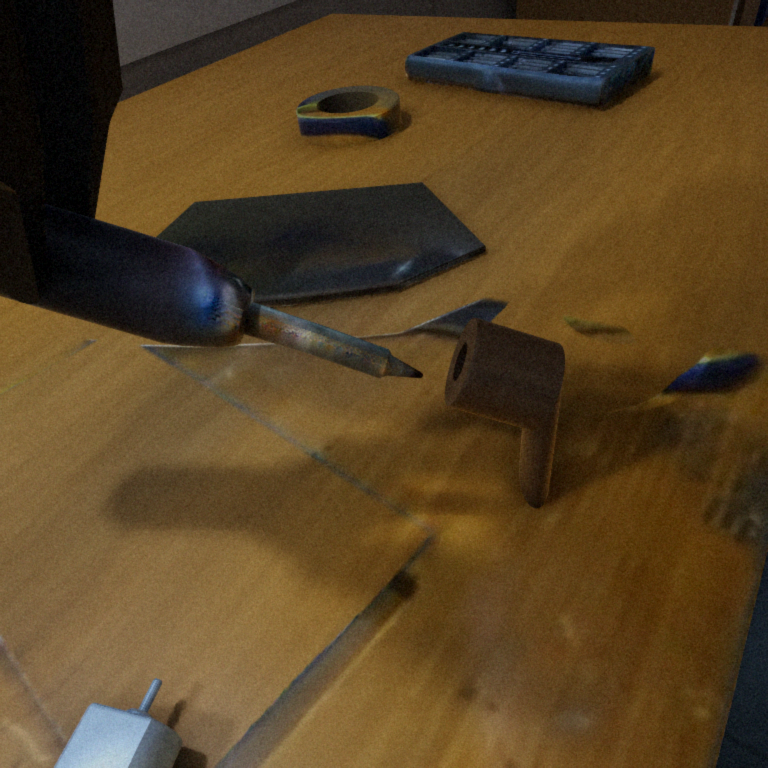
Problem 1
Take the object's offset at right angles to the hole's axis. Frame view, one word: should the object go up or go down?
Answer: up
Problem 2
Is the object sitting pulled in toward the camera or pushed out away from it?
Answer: Pulled in toward the camera, 7.0 mm.
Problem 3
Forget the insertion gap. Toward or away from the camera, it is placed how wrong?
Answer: Too much toward the camera
